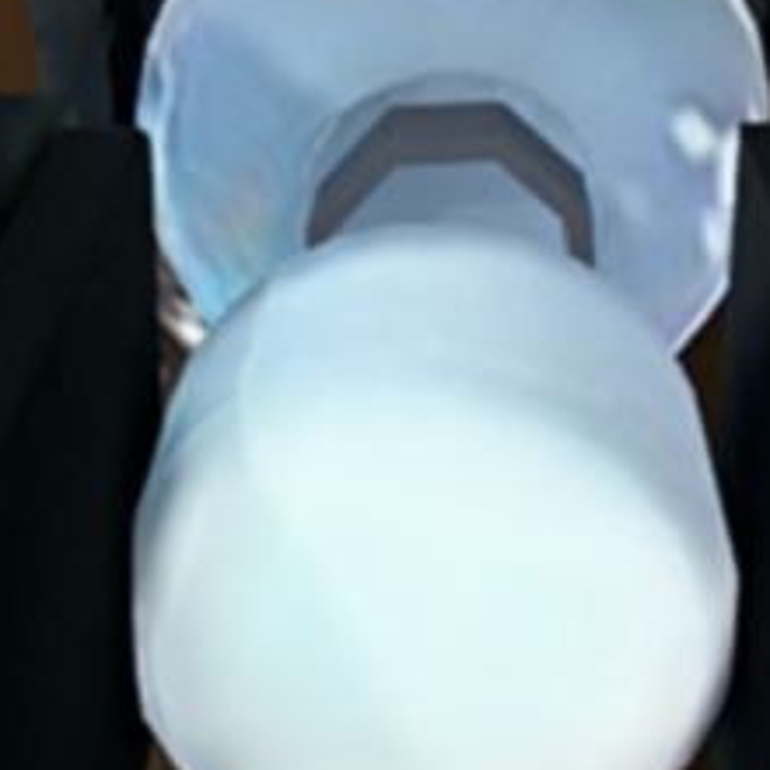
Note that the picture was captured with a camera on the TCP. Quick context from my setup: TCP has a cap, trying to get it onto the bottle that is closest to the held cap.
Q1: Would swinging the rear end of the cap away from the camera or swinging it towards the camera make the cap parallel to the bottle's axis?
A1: towards
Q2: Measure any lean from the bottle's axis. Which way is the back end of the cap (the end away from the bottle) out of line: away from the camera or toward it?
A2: Away from the camera
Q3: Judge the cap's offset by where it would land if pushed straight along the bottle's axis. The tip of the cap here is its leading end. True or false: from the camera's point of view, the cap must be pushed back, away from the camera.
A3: True
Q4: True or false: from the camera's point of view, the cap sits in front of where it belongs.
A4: True
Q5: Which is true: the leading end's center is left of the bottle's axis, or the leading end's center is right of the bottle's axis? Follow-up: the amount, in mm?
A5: left, 1 mm
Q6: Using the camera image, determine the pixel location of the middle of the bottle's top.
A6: [452, 280]
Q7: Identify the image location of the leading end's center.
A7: [433, 477]
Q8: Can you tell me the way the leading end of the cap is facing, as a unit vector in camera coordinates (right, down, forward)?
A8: [0.02, -0.34, 0.94]
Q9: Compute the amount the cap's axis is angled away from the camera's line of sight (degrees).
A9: 28°
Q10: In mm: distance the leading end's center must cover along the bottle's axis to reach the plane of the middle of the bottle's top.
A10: 32 mm
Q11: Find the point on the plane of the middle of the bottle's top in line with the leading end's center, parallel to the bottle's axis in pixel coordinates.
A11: [438, 248]
